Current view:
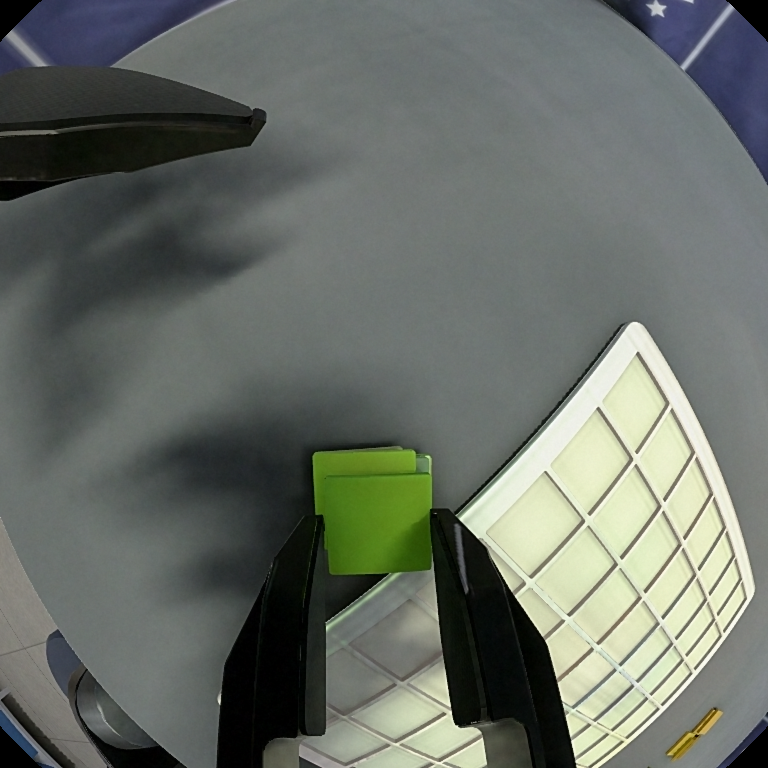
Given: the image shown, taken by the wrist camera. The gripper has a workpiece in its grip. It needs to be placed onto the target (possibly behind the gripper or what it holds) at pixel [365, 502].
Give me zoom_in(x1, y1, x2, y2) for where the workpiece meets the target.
zoom_in(270, 420, 470, 620)
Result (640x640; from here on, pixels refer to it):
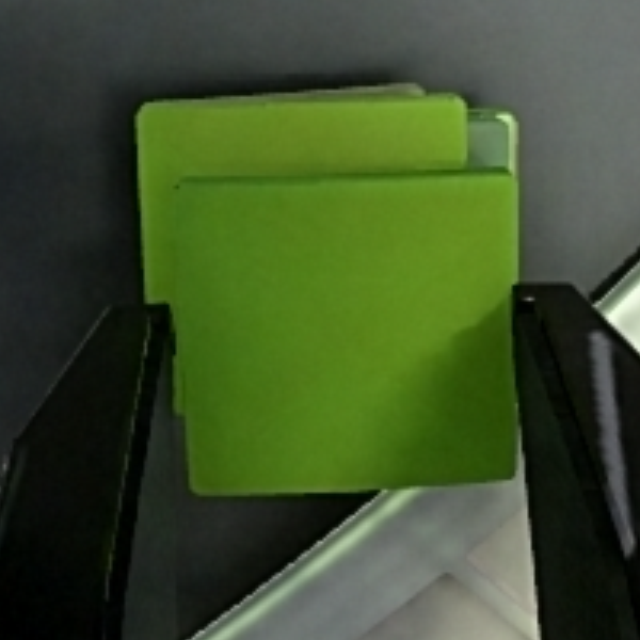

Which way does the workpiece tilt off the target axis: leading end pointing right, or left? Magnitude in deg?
right, 0.2 degrees

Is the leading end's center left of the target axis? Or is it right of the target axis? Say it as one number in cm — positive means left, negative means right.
-0.27

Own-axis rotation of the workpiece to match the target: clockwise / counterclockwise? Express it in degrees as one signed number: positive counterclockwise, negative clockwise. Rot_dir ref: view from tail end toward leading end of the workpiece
0.4

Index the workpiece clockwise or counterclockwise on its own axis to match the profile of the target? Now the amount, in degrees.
counterclockwise, 0.4 degrees

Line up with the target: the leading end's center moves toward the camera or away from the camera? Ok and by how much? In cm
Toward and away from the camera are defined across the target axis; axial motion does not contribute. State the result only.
toward, 0.57 cm
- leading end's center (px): (348, 331)
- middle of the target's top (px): (306, 264)
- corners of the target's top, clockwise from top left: (133, 105), (467, 95), (472, 404), (152, 416)
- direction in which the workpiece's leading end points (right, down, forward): [-0.07, 0.06, 1.00]
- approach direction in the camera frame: [-0.07, 0.06, 1.00]
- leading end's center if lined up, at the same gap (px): (306, 269)
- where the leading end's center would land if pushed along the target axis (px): (347, 324)
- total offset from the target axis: 0.63 cm
